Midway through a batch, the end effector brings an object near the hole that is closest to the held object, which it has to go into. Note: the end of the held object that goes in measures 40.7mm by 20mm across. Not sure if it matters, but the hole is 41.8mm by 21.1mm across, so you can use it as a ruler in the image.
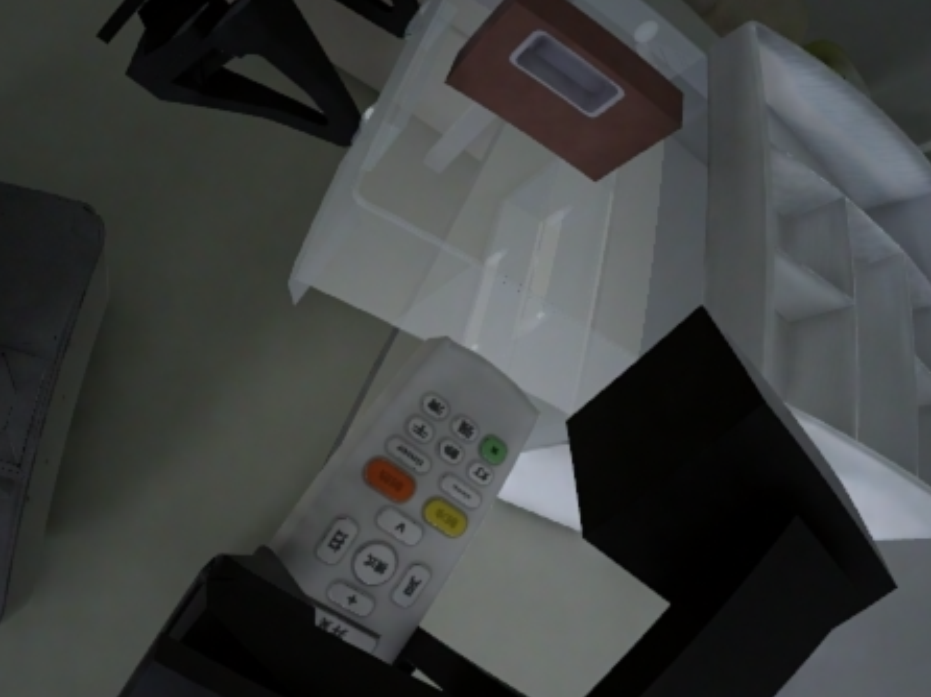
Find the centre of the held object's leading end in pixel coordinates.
x=488, y=368
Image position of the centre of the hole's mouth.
x=567, y=75
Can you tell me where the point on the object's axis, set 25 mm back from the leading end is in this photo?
x=442, y=437
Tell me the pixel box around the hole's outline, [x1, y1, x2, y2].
[513, 32, 621, 114]
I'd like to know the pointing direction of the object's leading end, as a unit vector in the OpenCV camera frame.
[0.56, -0.83, 0.04]
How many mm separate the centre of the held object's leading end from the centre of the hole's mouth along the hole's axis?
143.6 mm
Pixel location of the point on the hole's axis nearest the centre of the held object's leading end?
x=487, y=368
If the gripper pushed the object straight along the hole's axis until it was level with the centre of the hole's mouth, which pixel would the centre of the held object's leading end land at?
x=568, y=74
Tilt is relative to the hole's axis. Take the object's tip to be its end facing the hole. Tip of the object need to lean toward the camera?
No
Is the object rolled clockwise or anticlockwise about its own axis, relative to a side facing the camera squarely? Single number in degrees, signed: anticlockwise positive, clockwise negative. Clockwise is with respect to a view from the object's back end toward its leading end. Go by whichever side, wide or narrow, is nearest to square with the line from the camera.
-22
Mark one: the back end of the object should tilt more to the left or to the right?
right
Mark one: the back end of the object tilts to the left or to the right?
left
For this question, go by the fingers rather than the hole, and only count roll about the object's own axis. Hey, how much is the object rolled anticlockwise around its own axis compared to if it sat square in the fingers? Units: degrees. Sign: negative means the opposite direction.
-2
